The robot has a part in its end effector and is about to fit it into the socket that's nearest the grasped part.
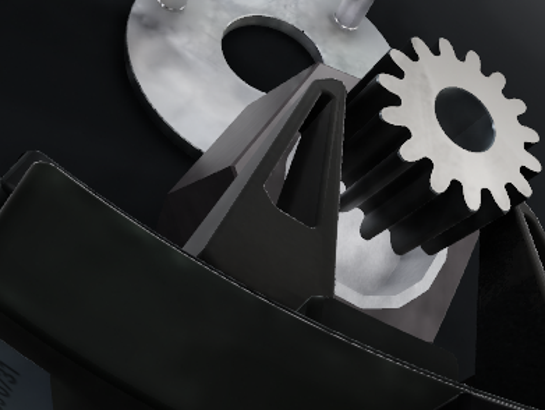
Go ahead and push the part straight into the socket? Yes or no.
No. Swing the part's back end 12° down in the image and 3° away from the camera, pivoting on its leading end. Shift the part 5.9 mm down in the image and 2.3 mm away from the camera. Then push it straight in.
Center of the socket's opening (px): (375,205)
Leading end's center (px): (398,172)
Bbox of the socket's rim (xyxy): [294, 118, 441, 295]
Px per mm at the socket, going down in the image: 4.0
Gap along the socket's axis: 14.2 mm
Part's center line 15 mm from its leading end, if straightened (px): (444,155)
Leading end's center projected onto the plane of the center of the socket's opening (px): (360,185)
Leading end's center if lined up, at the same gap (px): (413,193)
